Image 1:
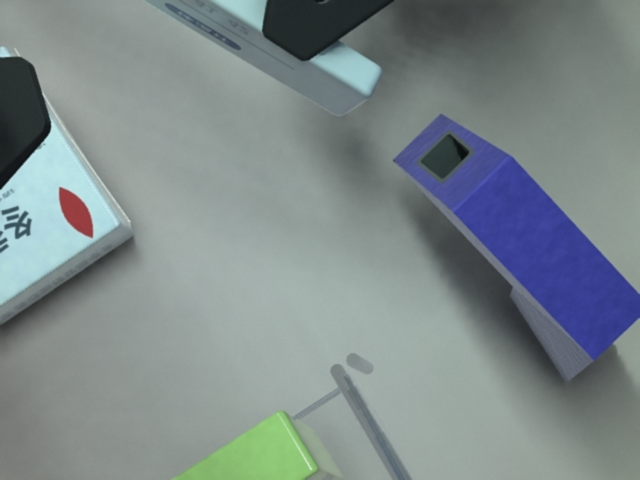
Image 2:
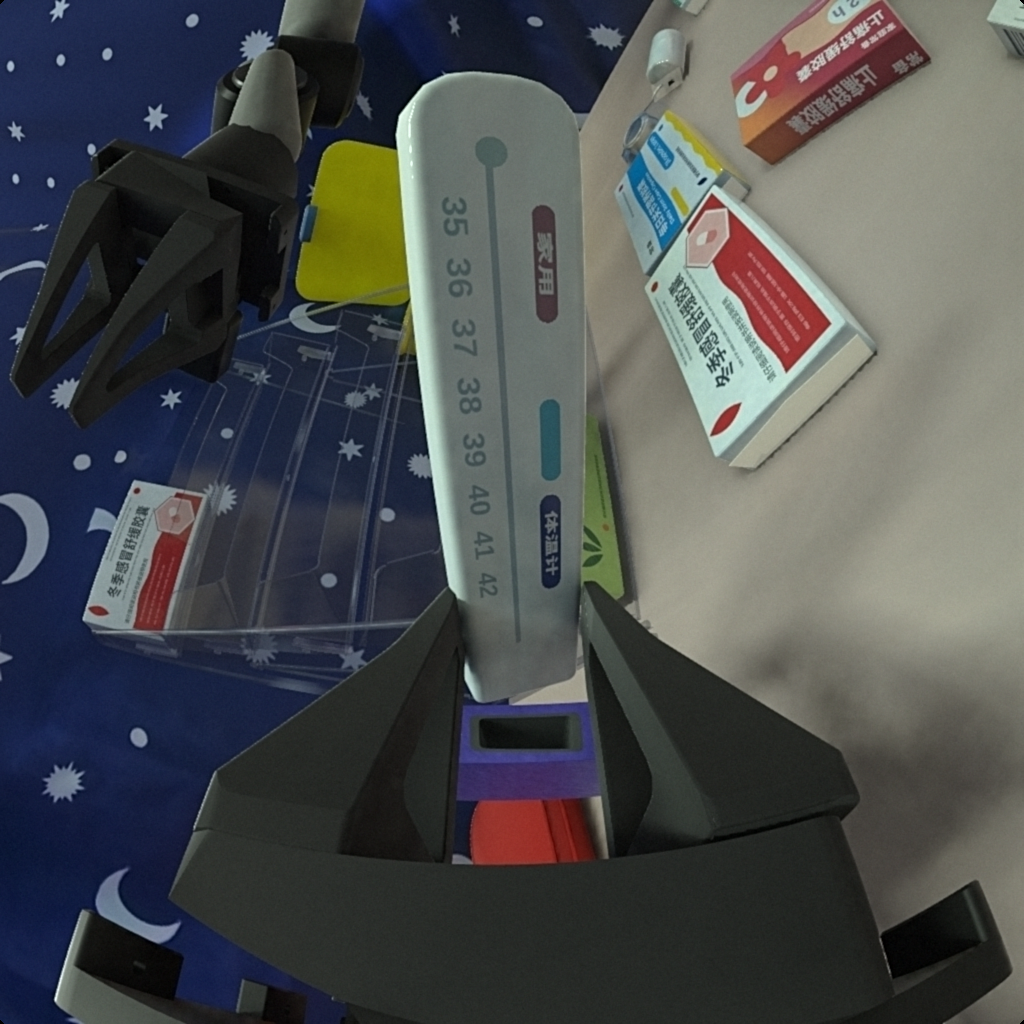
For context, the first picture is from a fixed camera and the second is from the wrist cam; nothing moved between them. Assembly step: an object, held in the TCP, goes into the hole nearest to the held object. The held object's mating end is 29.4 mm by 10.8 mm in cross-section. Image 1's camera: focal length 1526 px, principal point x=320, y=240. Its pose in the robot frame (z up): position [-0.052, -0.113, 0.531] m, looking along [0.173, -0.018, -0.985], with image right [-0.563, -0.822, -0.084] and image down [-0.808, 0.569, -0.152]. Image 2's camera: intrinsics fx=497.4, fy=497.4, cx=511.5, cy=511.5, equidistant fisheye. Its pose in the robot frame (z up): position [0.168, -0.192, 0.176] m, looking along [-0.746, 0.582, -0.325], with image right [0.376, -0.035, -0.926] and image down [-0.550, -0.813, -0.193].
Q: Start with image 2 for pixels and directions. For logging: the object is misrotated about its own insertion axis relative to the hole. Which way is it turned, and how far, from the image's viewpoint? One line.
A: counterclockwise 20.9 degrees
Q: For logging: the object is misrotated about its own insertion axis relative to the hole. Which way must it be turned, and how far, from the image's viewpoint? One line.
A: clockwise 20.9 degrees
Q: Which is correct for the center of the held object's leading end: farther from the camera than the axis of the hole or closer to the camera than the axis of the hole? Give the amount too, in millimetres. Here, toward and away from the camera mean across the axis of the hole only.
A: Farther, 4.7 mm
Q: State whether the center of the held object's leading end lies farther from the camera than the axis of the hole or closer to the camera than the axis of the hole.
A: Farther
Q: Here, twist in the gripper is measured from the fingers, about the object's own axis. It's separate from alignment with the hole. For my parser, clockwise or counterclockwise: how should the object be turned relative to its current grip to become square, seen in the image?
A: clockwise
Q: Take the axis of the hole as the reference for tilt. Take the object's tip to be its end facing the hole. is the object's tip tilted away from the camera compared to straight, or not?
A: no
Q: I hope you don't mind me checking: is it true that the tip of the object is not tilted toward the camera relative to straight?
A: No
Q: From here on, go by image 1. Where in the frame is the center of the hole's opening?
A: x=445, y=155
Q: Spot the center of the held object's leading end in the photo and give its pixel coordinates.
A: x=364, y=94
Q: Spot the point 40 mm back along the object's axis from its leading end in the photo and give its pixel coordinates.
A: x=241, y=19
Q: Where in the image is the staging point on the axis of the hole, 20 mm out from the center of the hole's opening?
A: x=398, y=105
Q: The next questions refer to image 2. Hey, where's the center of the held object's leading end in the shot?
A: x=522, y=683
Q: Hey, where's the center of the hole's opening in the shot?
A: x=525, y=733
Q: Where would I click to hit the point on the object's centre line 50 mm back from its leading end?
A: x=514, y=528
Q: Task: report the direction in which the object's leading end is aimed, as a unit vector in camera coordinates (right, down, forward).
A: [0.05, 0.87, 0.50]
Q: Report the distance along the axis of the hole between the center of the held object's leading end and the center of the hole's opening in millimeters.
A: 28.7 mm
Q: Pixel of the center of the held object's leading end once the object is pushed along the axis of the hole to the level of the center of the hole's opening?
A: x=525, y=720
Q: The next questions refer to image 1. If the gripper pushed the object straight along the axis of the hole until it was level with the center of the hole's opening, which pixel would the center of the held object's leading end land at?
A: x=433, y=167
